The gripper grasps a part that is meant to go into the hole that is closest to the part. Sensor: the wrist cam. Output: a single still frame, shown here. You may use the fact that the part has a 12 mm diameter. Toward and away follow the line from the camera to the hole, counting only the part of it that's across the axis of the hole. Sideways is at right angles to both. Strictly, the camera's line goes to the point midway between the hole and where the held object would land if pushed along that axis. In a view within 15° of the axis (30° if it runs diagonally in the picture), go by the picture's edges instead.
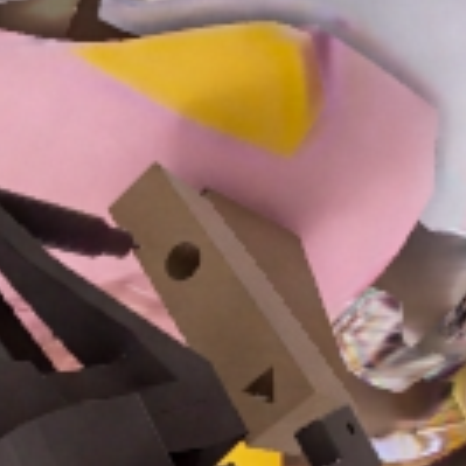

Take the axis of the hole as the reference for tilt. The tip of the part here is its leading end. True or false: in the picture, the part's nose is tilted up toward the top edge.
True
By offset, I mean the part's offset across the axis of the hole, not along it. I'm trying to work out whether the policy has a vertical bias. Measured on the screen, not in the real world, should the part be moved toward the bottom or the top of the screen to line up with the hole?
Top
